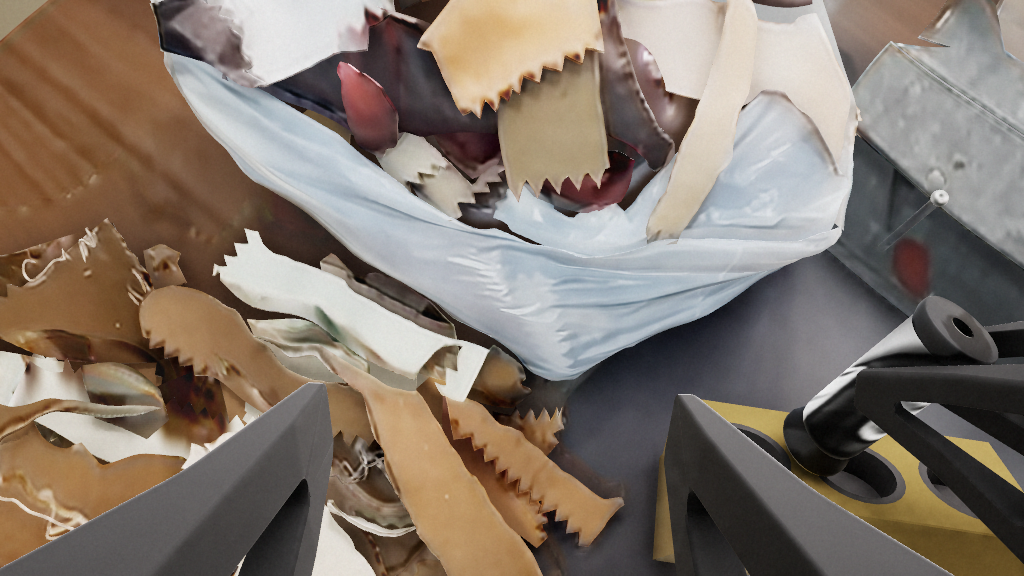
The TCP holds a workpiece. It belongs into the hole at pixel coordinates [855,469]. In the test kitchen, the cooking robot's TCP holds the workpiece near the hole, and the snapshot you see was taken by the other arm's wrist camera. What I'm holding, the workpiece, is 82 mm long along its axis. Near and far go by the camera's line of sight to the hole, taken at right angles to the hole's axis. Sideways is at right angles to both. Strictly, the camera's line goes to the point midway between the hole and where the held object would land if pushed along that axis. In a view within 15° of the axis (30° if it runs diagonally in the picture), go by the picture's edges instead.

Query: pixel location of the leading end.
(810, 445)

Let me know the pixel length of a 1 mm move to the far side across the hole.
1.4

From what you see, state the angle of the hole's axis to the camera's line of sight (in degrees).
55.6°

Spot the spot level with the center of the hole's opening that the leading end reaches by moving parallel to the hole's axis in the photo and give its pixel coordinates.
(805, 457)

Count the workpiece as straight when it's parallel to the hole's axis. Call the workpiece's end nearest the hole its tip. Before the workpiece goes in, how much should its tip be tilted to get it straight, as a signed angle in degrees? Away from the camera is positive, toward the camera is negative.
-8.8°

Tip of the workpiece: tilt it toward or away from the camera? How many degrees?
Toward, 8.8°

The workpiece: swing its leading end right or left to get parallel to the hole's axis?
right

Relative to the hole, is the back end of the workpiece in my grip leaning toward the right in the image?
Yes
